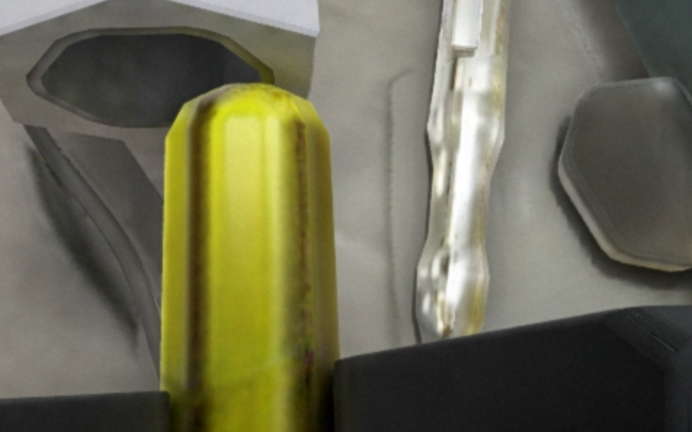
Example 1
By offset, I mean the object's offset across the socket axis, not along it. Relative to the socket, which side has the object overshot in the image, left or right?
Right

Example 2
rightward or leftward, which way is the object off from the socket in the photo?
rightward

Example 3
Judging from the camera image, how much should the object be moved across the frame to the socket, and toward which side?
11.0 mm toward the left

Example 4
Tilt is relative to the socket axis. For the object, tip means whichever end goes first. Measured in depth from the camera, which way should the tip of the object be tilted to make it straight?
Away from the camera

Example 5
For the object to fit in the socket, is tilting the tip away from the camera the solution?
Yes

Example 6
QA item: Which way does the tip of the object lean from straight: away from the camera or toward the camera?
The tip leans 13° toward the camera.
